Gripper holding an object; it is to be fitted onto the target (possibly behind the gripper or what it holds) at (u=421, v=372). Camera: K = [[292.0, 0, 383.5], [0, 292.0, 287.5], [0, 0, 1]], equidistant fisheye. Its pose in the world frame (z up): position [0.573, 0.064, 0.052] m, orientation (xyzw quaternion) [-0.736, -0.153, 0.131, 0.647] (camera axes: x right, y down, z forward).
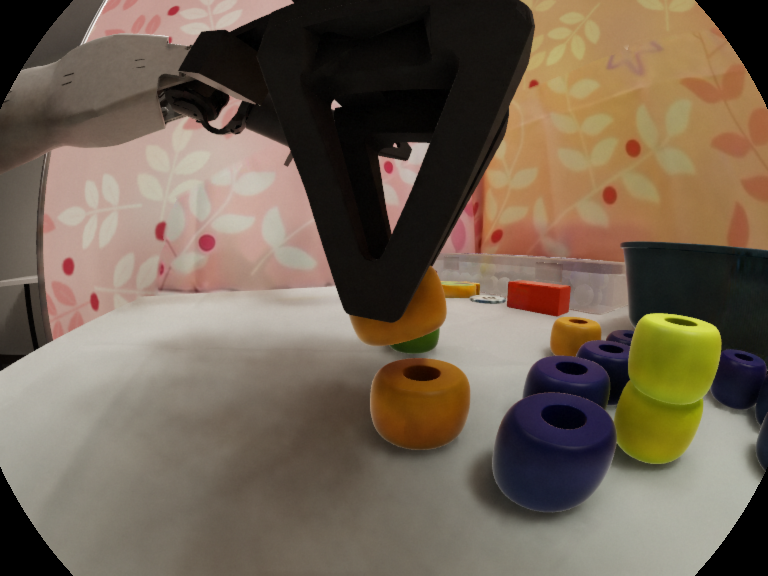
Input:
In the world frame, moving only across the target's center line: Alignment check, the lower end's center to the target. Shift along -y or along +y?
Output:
-y
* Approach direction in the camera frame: [0.00, 0.99, 0.13]

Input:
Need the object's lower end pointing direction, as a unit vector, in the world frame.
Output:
[0.28, 0.01, -0.96]

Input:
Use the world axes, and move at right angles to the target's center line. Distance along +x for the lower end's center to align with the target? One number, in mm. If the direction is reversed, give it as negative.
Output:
+7.6
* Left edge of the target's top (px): (376, 370)

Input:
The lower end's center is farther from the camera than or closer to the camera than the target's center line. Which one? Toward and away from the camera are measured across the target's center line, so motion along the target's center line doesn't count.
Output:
Farther

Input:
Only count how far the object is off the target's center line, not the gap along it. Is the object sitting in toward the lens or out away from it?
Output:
out
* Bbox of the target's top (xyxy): [376, 356, 466, 393]
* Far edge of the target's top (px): (420, 356)

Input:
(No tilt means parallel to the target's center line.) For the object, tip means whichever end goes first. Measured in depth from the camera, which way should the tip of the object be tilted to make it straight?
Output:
Away from the camera

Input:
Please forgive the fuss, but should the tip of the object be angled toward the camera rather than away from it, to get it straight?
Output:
No
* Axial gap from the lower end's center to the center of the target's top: 8.6 mm
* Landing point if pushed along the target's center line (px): (403, 360)
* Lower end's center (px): (404, 333)

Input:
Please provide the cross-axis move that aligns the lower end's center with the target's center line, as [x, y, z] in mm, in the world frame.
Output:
[7.6, -6.8, 0.0]
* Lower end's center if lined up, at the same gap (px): (422, 343)
